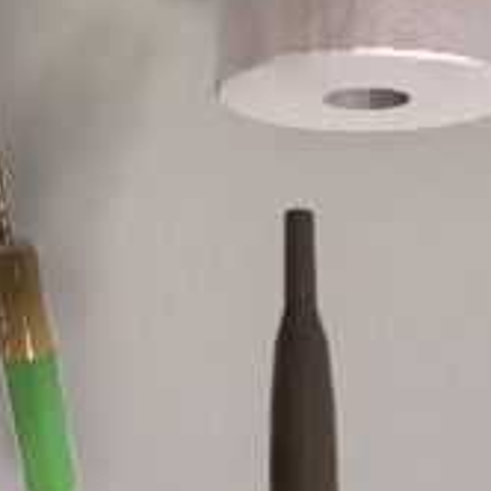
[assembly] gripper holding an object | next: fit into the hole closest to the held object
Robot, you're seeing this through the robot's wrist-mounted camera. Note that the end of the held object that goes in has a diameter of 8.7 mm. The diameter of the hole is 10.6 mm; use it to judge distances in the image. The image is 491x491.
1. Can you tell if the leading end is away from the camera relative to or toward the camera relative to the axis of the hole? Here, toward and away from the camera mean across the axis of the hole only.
Away
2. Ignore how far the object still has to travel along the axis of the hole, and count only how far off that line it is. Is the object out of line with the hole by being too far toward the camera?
No
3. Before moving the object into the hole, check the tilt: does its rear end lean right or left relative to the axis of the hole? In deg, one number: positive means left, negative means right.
-2
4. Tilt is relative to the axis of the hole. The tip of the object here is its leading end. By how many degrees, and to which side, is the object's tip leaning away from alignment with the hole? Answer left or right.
2 degrees, left
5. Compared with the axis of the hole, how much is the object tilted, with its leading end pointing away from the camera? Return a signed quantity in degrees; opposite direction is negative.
19
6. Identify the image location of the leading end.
(299,215)
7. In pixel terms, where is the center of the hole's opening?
(366,99)
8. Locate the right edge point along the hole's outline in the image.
(411,99)
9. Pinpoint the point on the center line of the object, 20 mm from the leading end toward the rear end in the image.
(301,361)
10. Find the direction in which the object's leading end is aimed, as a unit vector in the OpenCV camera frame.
[-0.02, -0.98, 0.21]
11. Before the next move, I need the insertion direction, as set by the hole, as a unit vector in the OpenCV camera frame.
[0.01, -0.99, -0.11]
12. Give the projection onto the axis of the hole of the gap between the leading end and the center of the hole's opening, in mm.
12.8 mm
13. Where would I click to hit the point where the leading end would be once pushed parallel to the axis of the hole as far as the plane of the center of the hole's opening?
(299,114)
